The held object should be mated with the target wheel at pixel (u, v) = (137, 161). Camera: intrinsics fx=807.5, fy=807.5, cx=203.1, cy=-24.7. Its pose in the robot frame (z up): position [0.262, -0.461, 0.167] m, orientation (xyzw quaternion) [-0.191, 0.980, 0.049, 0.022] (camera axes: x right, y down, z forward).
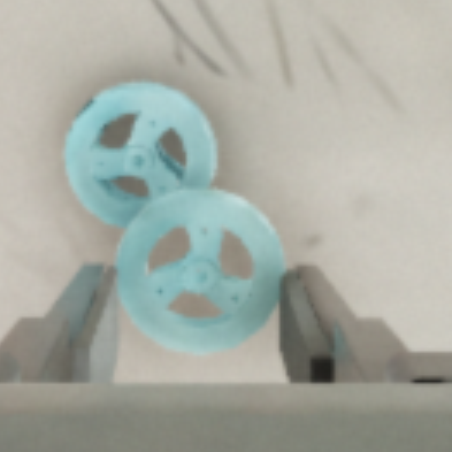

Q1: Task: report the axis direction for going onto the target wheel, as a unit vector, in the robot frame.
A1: [0.00, 0.00, -1.00]
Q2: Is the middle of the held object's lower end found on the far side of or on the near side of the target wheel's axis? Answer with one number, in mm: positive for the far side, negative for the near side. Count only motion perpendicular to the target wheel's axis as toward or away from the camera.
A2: 10.5
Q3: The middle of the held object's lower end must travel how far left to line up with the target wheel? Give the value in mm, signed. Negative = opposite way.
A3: 16.9
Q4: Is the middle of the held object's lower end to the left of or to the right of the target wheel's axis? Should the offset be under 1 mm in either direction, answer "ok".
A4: right
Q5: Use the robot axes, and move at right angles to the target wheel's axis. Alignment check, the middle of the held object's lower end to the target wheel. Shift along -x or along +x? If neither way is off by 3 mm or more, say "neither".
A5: +x
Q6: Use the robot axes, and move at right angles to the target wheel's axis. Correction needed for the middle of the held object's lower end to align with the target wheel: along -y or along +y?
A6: -y
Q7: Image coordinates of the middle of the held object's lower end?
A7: (200, 264)
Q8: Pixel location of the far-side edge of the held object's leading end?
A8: (178, 340)
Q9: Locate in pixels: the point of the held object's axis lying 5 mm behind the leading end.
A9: (200, 277)
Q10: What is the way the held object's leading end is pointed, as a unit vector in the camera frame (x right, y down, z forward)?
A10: [-0.01, -0.09, 1.00]
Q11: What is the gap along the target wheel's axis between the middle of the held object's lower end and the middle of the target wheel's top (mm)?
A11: 14.4 mm
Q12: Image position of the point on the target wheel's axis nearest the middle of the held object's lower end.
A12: (126, 185)
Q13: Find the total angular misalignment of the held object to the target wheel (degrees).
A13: 4°
